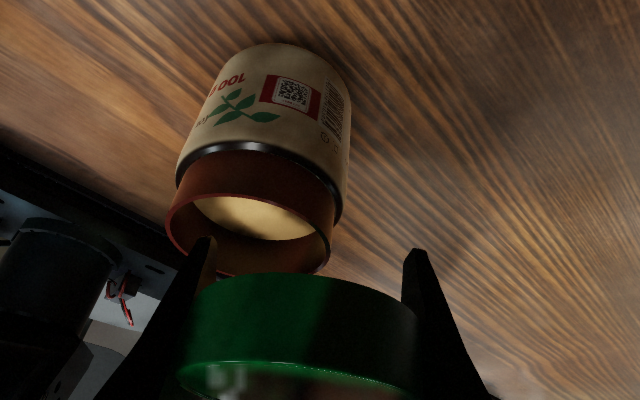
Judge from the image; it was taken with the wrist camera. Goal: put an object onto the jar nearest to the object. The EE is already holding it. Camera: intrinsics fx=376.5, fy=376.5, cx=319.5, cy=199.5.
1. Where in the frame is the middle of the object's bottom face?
[306, 324]
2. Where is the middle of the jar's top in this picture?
[248, 245]
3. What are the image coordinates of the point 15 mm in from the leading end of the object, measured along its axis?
[300, 377]
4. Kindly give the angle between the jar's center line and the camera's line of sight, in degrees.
61
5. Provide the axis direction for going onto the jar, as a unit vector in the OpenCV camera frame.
[0.11, -0.78, 0.61]
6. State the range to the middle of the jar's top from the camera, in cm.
13.8 cm
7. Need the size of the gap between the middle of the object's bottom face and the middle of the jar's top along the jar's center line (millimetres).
27.2
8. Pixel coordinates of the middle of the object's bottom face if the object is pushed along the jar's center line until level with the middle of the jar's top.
[316, 247]
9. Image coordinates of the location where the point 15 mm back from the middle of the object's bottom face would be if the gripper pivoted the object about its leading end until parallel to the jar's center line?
[299, 377]
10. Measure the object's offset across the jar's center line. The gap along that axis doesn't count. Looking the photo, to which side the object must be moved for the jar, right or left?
Left
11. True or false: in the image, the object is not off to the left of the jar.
True
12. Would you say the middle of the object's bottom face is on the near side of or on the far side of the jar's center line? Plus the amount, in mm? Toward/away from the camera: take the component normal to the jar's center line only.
6.8 mm to the near side
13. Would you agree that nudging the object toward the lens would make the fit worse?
Yes
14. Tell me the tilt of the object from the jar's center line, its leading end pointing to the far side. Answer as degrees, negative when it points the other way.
1
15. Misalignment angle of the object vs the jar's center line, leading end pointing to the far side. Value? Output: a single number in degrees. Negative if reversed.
1
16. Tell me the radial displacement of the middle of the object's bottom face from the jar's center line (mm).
24.6
